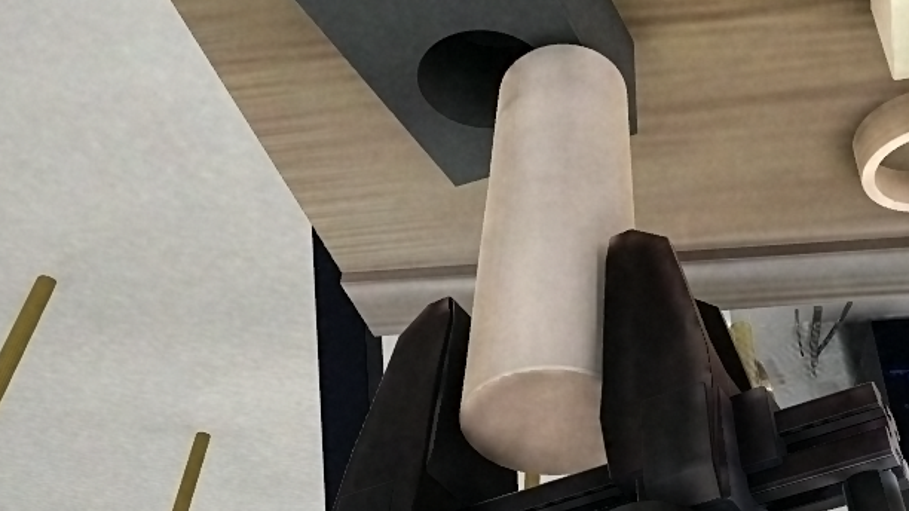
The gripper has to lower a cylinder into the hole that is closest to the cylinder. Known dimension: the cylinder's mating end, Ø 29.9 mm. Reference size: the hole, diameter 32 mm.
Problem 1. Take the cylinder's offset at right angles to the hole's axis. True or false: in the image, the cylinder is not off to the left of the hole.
True

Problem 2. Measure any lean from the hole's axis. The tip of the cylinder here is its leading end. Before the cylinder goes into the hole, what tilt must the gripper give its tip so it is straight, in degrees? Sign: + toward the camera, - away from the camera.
+8°
